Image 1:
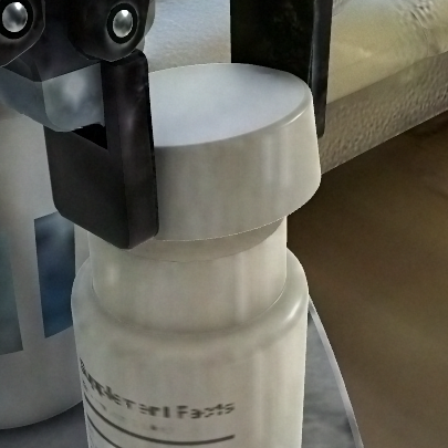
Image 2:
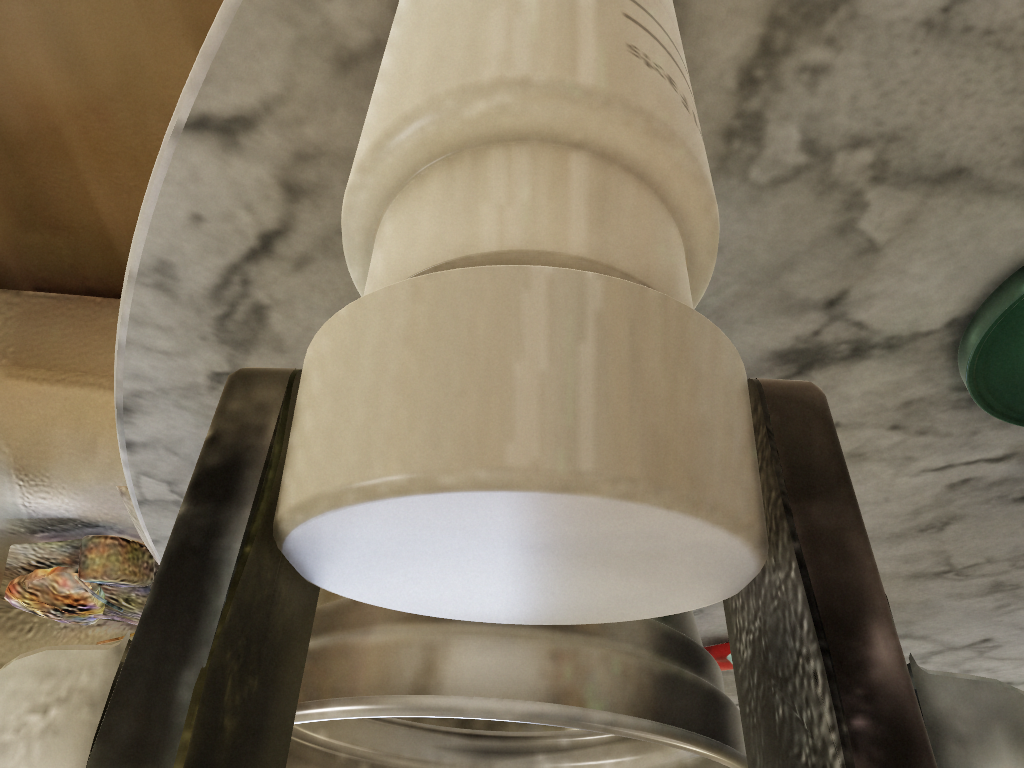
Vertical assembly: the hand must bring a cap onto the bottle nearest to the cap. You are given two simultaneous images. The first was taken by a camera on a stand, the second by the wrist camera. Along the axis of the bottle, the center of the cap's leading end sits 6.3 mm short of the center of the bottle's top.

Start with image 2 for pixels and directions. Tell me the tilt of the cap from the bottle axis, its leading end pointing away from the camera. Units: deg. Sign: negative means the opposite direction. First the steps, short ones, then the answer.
Leading end at [524, 400]
10 mm back along its center line: [522, 489]
If it were straight, that would be at [522, 481]
The difference has a component of 9.1 px further from the camera
At about 5.31 px/mm, that's 9.1 / 5.31 = 1.7 mm
Its rear end leans asin(1.7 / 10) = 10° that way, so its leading end points nearer to the camera
=> -10
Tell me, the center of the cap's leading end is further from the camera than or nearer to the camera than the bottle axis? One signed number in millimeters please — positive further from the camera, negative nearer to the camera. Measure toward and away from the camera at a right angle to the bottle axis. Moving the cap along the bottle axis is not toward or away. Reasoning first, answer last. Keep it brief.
Image 2: leading end at [524, 400], bottle at [526, 387]
Image 1: leading end at [207, 186], bottle at [187, 202]
Let g be the gap along the axis, d the offset away from image 2's camera, and s the offset to the right in image 2
s ≈ -0.2 mm
In image 2 it looks 1.4 mm out along the axis: 0.78 g + 0.63 d = 1.4
In image 1 it looks 4.1 mm across the axis (right is positive): -0.69 d - 0.72 s = 4.1
Solving: g = 6.4 mm, d = -5.7 mm
=> -5.7
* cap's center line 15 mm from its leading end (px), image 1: [196, 117]
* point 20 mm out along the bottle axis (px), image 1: [184, 117]
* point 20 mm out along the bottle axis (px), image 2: [521, 542]
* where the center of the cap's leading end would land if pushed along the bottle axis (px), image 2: [526, 355]
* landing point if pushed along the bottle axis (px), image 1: [208, 212]
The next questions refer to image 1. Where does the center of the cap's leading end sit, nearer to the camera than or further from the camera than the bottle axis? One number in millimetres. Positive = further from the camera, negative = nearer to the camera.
-4.0
